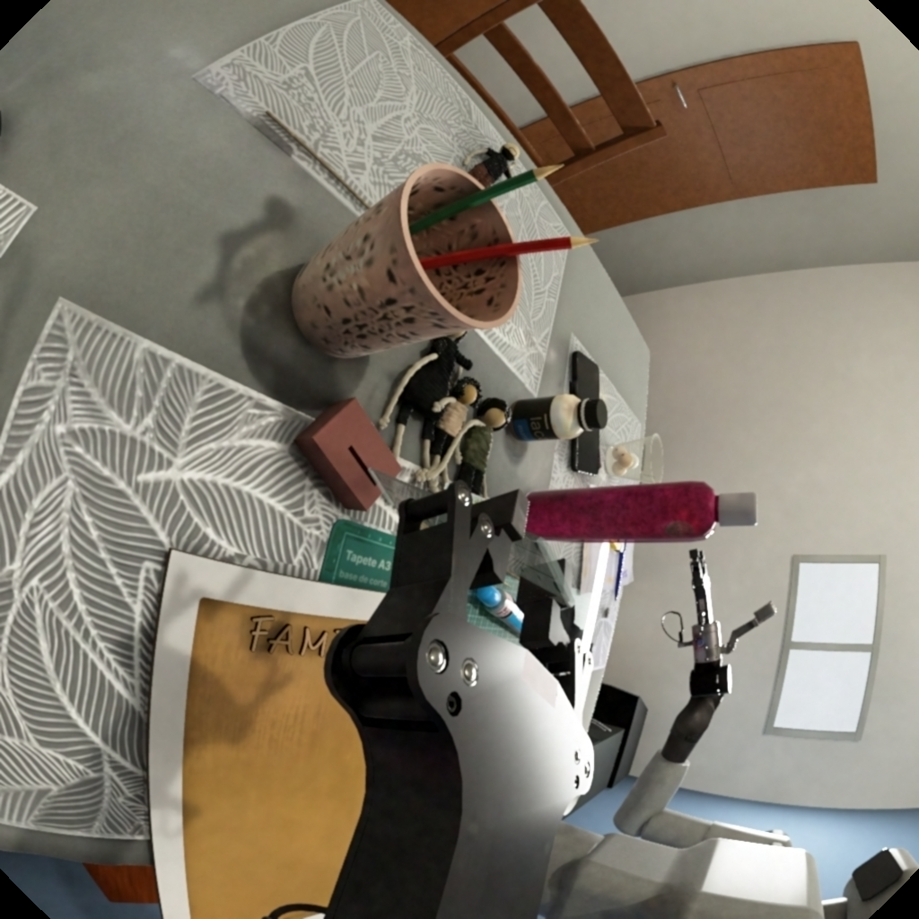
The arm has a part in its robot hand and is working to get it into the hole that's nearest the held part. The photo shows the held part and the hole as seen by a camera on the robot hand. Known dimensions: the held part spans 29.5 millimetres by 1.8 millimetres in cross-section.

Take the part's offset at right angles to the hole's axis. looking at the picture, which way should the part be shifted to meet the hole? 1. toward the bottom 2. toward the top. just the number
2
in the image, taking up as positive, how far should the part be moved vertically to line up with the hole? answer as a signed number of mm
+12.8 mm
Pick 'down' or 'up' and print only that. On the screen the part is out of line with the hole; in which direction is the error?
down
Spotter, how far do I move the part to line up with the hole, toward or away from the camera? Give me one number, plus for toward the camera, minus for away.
+11.2 mm
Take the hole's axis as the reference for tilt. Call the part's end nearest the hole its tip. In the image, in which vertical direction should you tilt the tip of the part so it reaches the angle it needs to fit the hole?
Down
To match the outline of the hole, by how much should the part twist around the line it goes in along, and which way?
Anticlockwise, 6.0°.
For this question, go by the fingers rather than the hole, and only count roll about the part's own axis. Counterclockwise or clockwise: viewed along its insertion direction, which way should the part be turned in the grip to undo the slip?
It should be turned counterclockwise in the grip.
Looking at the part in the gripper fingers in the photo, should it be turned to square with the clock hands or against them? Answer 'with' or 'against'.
against
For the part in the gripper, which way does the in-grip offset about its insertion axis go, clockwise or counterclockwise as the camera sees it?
clockwise
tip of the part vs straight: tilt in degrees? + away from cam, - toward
+19.1°
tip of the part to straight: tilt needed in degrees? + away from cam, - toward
-19.1°
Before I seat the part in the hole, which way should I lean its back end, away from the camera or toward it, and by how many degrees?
Away from the camera, by 19.1 degrees.
